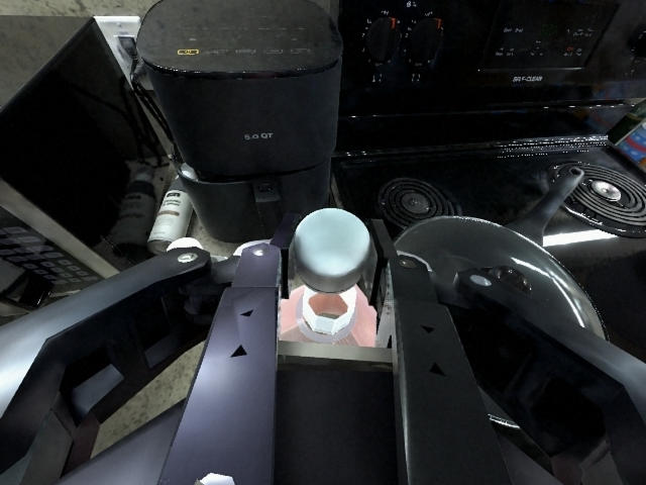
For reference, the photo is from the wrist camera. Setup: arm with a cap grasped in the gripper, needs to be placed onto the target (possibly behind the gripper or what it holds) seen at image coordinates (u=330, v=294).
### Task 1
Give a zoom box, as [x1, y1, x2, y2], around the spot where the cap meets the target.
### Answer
[240, 190, 410, 360]
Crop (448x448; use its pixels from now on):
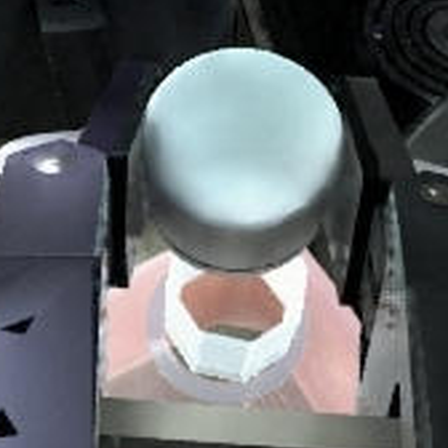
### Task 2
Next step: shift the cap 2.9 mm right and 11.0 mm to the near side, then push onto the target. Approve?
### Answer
Not yet. Tilt the cap's tail end 10° to the far side, pivoting on its lower end. Then make that move, and guide it straight on.
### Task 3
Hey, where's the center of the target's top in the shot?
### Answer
[238, 277]
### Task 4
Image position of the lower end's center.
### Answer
[236, 190]
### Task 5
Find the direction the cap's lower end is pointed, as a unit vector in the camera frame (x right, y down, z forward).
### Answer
[-0.02, 0.42, 0.91]
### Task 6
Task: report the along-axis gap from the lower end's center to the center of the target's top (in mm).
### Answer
11.9 mm
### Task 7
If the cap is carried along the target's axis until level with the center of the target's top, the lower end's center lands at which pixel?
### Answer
[232, 221]
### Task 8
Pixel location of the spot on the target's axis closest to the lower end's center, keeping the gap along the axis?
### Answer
[243, 248]
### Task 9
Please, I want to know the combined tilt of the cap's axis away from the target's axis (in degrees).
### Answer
10°
